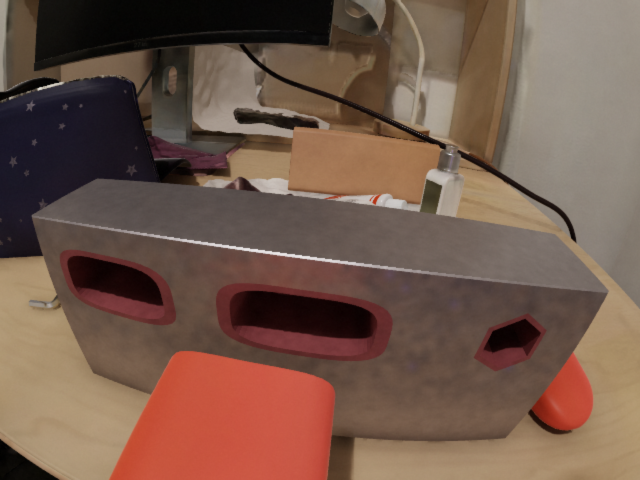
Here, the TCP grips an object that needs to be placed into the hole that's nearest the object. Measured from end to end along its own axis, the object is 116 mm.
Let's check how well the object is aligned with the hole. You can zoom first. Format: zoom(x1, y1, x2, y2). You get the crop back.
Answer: zoom(0, 100, 380, 480)
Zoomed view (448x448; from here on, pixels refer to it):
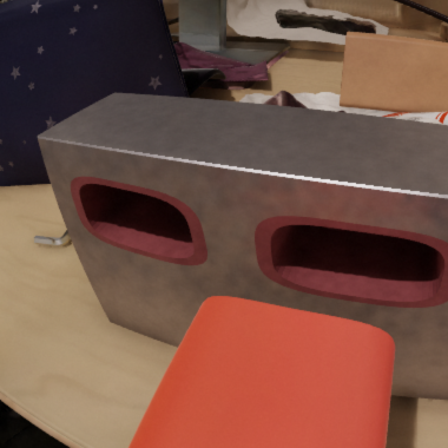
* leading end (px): [295, 338]
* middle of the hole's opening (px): [355, 266]
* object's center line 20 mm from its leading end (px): [268, 424]
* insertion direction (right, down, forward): [0.11, -0.46, 0.88]
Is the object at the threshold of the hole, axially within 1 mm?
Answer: no
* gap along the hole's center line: 20.6 mm
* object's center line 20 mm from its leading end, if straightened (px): [267, 423]
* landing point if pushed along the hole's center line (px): [317, 271]
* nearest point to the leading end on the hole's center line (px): [339, 335]
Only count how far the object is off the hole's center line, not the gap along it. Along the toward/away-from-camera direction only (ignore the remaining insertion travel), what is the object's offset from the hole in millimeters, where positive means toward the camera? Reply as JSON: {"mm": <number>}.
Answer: {"mm": -5.0}
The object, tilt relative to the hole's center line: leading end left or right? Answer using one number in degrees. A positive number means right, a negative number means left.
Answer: -1
